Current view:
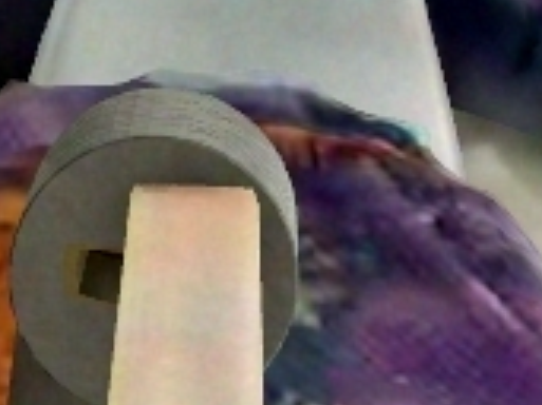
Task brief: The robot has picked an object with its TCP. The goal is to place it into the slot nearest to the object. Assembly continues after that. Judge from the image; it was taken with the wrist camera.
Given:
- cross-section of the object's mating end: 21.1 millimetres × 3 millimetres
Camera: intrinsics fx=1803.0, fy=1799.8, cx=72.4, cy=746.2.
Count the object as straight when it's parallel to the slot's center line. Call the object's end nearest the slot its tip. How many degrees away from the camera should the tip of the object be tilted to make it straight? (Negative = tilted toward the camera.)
6°
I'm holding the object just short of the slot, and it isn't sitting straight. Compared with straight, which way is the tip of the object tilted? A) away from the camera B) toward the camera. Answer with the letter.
B
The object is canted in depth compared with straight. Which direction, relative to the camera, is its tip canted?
Toward the camera
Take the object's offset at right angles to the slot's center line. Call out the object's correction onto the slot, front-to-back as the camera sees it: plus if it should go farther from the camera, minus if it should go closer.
+17 mm
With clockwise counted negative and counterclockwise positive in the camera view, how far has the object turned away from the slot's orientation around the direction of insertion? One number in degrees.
+7°
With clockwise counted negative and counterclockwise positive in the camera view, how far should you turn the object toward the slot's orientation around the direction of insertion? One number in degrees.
-7°
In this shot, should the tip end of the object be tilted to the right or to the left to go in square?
It should be tilted to the right.
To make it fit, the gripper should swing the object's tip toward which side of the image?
Right
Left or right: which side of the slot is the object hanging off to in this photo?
right
